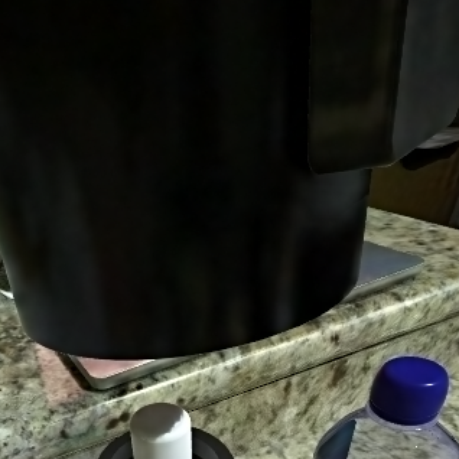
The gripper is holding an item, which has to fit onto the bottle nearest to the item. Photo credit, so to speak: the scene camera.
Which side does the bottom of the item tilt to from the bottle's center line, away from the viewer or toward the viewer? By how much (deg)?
5° toward

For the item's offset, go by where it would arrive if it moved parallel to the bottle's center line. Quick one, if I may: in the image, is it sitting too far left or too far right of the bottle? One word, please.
right

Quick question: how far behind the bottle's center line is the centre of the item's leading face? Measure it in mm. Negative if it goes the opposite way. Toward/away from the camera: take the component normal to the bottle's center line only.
1.2
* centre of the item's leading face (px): [174, 283]
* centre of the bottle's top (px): [159, 417]
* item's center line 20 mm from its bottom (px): [161, 144]
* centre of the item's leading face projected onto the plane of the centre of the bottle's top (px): [179, 412]
